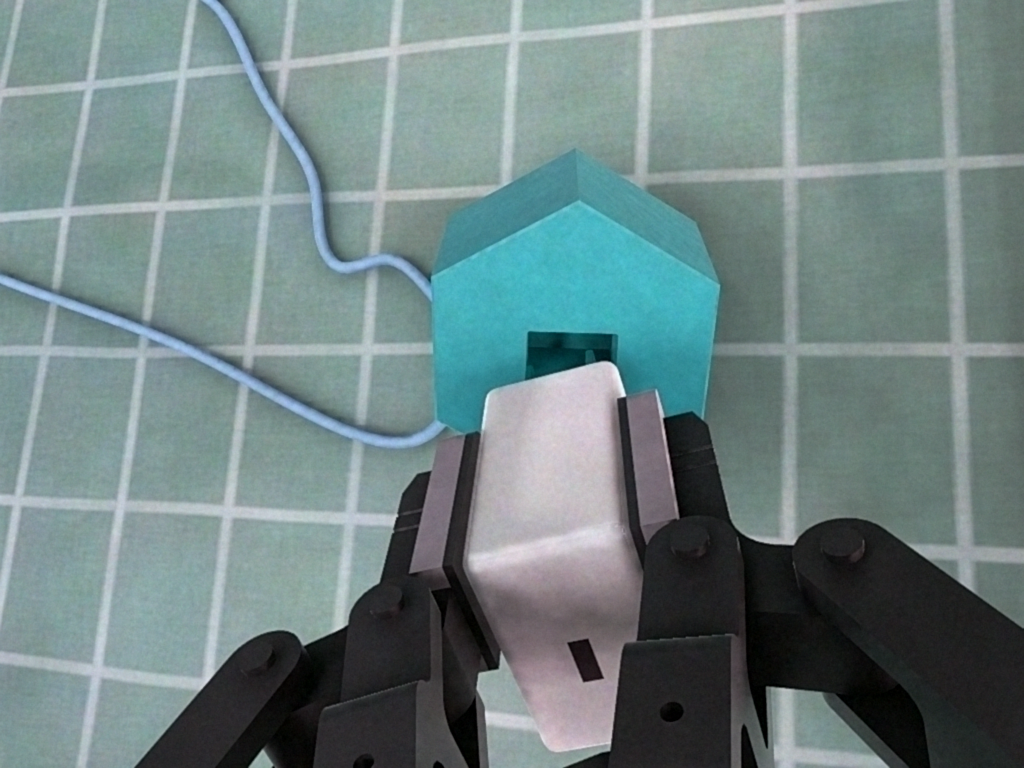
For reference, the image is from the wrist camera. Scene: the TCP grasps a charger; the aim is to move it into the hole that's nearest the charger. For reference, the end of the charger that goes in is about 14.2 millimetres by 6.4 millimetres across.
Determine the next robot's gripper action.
Swing the charger's rear end 3° to the near side, pivoting on its leading end. Twist it 19° clockwise, as seen from its rear end. Move the charger 1.8 mm right. Then push it straight in.
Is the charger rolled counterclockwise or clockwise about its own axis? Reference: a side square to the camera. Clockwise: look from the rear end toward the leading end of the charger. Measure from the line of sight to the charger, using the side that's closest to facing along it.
Counterclockwise
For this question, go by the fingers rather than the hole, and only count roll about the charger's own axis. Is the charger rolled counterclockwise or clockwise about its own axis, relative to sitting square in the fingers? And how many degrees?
1° counterclockwise
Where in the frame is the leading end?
(562, 370)
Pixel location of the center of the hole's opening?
(571, 356)
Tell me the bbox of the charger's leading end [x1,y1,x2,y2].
[525, 348, 600, 391]
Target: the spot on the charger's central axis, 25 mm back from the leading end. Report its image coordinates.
(561, 438)
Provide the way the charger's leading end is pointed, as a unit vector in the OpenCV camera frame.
[0.05, -0.52, 0.86]
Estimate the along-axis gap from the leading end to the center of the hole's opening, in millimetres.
5.1
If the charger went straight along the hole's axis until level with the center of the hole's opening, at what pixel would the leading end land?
(562, 358)
